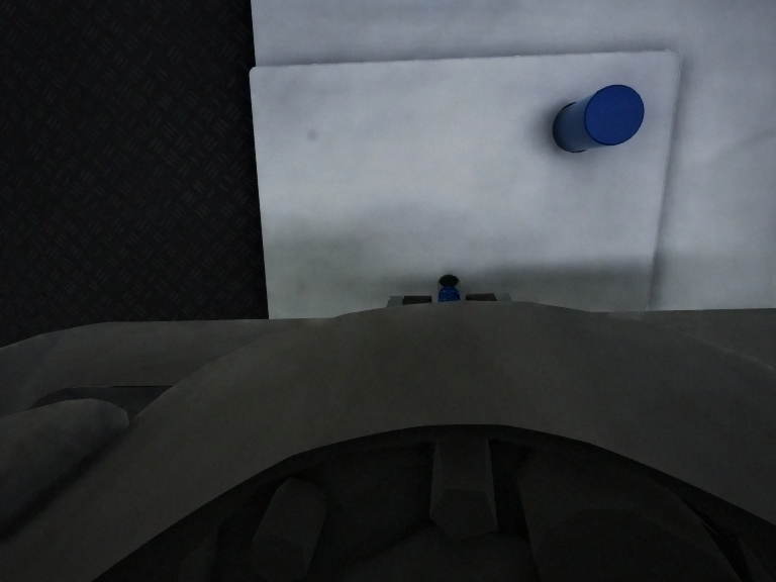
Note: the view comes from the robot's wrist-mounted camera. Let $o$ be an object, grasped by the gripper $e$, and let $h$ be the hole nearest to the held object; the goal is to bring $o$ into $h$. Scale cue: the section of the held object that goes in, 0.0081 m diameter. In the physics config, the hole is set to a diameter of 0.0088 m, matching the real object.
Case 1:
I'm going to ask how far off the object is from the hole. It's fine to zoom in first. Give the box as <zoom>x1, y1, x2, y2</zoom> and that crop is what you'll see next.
<zoom>390, 250, 500, 360</zoom>
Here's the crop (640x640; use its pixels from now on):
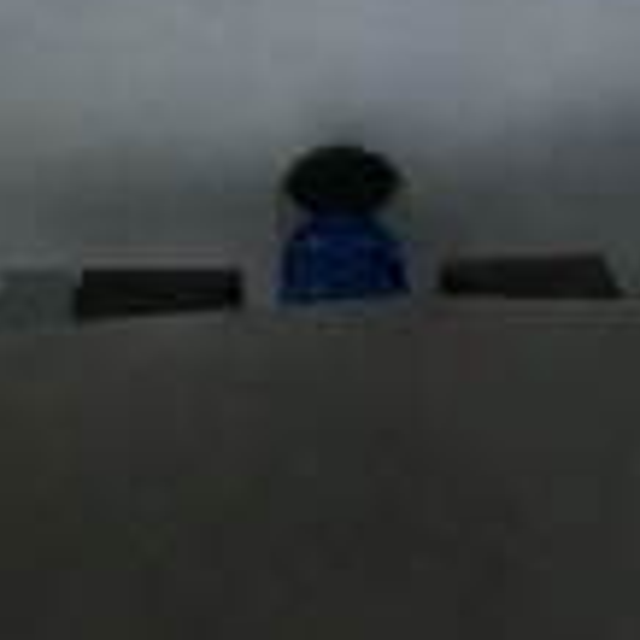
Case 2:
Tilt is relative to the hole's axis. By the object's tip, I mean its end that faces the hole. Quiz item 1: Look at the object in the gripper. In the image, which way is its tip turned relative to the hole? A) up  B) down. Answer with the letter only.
A
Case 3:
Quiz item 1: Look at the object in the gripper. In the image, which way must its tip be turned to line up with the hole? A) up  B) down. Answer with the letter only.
B
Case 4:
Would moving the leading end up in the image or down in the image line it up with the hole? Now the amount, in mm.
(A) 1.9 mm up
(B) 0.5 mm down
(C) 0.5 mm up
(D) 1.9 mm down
A
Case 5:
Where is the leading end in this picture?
(342, 265)
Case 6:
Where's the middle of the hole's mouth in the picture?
(342, 209)
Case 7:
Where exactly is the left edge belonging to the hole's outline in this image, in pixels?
(276, 207)
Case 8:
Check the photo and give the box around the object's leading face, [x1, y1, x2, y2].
[279, 208, 405, 321]
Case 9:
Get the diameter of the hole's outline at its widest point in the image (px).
131
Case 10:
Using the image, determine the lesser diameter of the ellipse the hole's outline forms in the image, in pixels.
125
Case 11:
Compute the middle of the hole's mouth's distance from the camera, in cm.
18.3 cm
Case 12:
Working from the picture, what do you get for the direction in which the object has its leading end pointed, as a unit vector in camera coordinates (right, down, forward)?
[0.11, -0.43, 0.90]
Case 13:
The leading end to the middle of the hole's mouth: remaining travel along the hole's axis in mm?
Hard to tell when looking along the axis: about 5 to 25 mm. A look from the side would help.
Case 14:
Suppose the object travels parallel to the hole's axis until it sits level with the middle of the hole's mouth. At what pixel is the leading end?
(341, 235)
